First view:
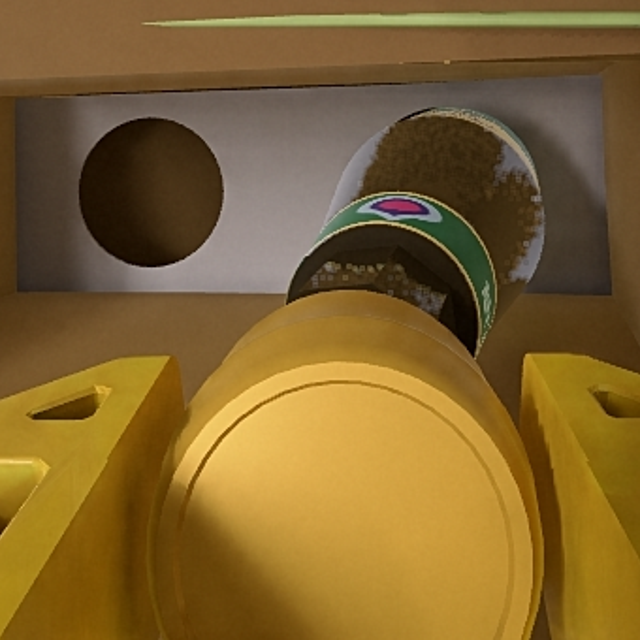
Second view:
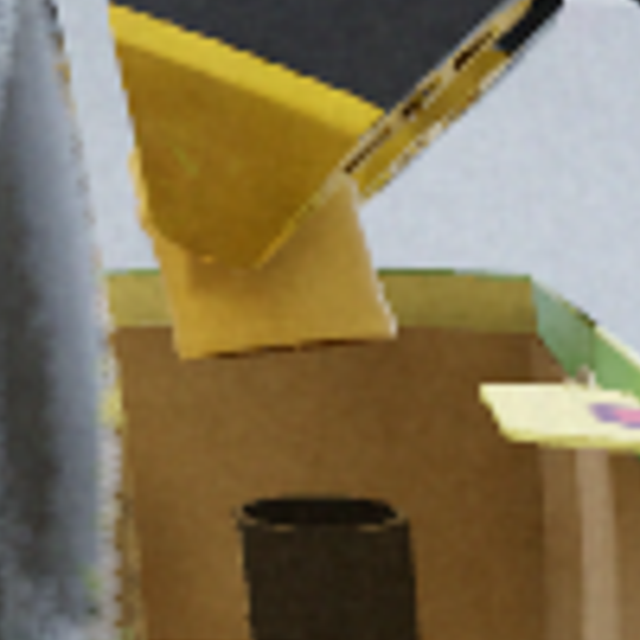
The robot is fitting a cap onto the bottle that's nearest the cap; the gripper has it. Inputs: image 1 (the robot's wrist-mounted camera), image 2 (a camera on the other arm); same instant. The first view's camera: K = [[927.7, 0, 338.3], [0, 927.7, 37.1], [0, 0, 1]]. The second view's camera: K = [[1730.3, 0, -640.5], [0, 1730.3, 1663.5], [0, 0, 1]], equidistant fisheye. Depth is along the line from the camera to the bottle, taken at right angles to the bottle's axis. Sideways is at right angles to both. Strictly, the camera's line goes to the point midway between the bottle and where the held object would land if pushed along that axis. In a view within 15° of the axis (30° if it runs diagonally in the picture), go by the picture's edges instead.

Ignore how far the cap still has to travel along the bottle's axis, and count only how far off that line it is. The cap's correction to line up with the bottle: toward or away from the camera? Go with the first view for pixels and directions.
Away
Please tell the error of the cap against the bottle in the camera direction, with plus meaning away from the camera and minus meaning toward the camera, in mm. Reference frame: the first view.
-3.7 mm
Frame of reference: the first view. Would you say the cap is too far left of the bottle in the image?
No
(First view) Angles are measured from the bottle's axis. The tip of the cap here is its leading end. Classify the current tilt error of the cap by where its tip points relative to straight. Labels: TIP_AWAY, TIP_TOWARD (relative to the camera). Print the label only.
TIP_AWAY
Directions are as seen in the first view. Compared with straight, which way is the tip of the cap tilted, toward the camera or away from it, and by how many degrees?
Away from the camera, 10°
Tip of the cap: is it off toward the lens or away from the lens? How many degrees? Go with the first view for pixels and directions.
Away from the lens, 10°
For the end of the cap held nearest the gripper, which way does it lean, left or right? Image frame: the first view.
right
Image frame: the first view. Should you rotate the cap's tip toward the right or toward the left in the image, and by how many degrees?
Toward the right, 5°
